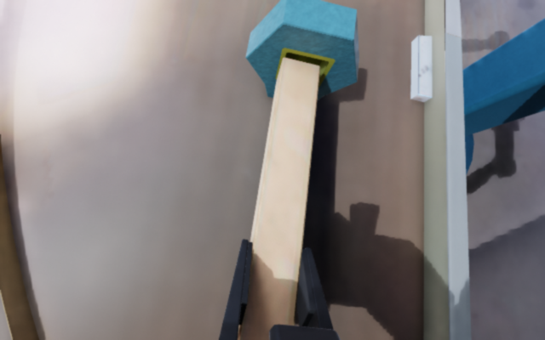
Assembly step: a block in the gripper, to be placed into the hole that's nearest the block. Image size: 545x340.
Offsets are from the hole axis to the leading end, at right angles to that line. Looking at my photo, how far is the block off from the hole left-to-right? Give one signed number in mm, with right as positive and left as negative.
-4.6 mm
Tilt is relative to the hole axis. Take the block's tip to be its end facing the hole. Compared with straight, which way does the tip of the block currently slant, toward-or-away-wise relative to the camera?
Away from the camera
